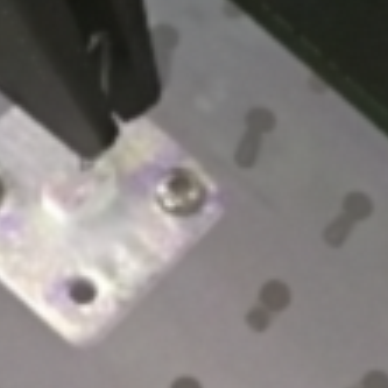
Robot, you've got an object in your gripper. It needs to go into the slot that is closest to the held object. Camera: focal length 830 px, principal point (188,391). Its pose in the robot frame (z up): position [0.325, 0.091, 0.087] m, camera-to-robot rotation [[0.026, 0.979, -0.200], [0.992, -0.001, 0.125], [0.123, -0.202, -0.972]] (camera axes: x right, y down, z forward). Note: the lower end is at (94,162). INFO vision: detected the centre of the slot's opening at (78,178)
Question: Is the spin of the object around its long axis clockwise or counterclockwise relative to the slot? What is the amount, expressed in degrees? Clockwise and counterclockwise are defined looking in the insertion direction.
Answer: Counterclockwise, 6.0°

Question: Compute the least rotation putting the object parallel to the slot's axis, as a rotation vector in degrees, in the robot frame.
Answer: [0, -1, 0]

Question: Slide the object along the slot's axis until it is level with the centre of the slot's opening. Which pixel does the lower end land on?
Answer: (94,167)

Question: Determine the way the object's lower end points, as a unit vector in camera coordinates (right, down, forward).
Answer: [-0.11, 0.19, 0.98]

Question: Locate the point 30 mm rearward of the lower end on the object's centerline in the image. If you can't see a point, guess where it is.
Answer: (95,58)

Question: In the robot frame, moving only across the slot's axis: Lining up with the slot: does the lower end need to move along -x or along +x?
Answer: +x

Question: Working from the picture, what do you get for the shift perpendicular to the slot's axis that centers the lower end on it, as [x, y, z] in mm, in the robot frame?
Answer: [2.0, -2.6, 0.0]

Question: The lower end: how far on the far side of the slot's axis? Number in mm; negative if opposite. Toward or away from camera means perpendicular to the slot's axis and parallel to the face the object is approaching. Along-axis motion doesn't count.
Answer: 2

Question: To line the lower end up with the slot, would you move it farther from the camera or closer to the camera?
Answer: Closer

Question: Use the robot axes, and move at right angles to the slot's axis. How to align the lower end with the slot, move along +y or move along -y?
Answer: -y
